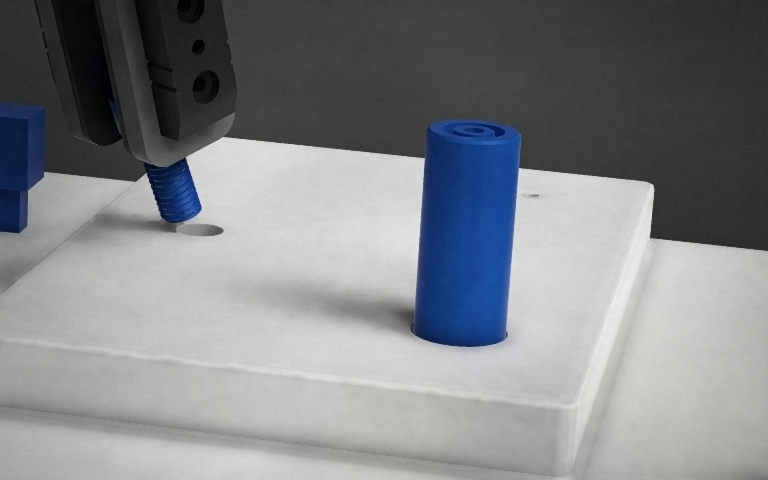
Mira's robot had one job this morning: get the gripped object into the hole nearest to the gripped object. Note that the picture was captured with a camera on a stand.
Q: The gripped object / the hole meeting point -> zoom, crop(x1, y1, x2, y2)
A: crop(110, 130, 250, 270)
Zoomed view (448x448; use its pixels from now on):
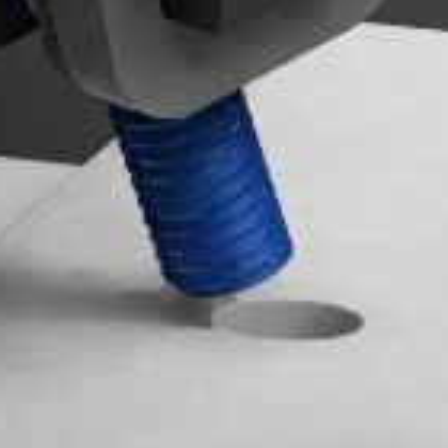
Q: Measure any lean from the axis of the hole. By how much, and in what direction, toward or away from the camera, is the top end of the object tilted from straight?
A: 15° toward the camera
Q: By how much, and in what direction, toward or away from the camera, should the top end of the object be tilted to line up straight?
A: 15° away from the camera
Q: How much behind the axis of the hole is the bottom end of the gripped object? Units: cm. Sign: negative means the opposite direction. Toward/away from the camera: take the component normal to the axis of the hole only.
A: -0.07
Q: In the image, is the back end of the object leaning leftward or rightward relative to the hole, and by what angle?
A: Leftward, 18°
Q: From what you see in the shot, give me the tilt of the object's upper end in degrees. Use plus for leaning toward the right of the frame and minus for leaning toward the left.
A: -18°
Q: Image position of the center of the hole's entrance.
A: (288, 317)
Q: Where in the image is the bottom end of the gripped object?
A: (228, 262)
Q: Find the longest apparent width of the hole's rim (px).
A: 148
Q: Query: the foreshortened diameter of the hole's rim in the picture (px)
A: 41
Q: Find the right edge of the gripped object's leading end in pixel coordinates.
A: (294, 247)
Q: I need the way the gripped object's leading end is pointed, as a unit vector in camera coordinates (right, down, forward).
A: [0.23, 0.82, 0.52]
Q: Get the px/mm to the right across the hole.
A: 16.4
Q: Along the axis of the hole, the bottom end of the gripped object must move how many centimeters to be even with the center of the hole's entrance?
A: 0.36 cm
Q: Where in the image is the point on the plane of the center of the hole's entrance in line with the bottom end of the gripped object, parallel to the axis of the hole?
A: (226, 318)
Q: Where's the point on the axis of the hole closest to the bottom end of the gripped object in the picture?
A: (290, 261)
